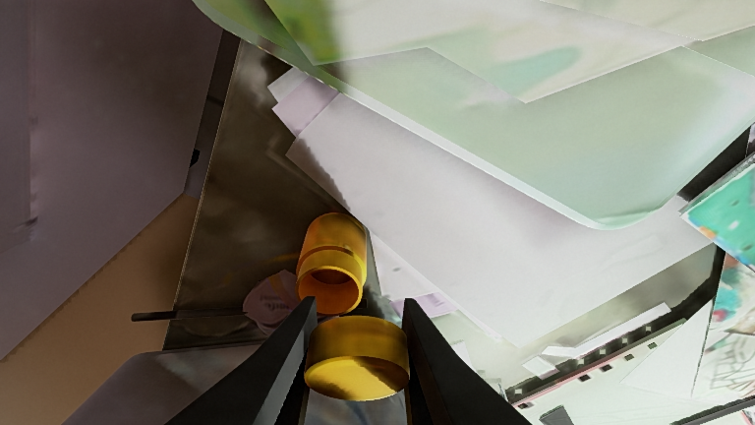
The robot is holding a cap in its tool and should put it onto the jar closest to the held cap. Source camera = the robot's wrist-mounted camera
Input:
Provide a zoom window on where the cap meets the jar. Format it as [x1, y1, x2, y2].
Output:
[240, 150, 470, 380]
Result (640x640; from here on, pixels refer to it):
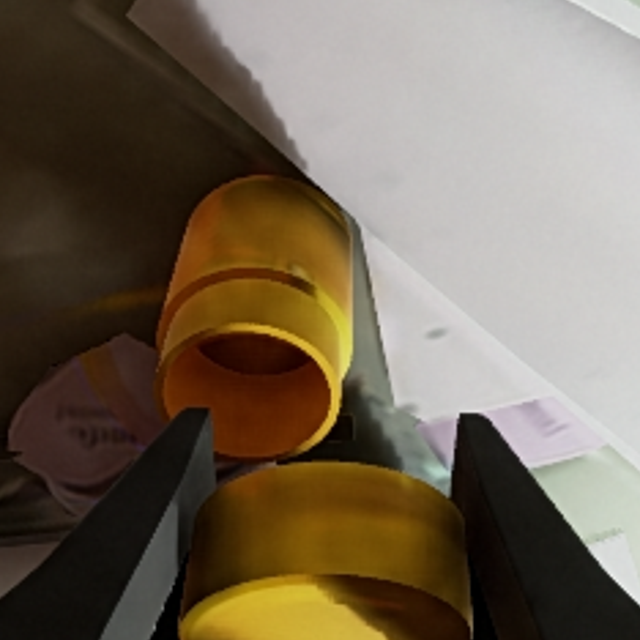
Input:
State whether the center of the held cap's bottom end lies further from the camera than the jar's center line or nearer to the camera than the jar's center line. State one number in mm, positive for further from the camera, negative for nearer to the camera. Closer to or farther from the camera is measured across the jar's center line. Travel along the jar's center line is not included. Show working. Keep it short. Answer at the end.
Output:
Leading end at (330,535), jar at (247,397)
Gap along the axis ≈ 26.3 mm
Pushed straight on, it lands at (335,367)
Its miss has a component of 35.8 px nearer to the camera
Scale that way ≈ 5.82 px/mm
Offset = 35.8 / 5.82 = 6.2 mm
So: -6.2
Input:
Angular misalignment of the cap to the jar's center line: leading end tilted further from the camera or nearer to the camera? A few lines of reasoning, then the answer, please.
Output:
If it were straight, the cap would be seen about 51° from end-on
It's seen about 62° from end-on
Its rear end leans 62 - 51 = 11° further from the camera, so its leading end points nearer to the camera
So: Nearer
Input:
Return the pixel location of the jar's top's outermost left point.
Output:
(152,390)
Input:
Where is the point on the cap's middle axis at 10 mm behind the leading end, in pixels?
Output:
(326,633)
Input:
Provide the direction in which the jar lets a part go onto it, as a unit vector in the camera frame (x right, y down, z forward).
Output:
[-0.02, -0.49, 0.87]
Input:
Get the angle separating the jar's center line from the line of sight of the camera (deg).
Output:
43
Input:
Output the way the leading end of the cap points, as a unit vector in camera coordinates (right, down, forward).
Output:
[-0.01, -0.66, 0.75]
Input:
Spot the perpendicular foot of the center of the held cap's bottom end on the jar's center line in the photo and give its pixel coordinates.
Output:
(222,568)
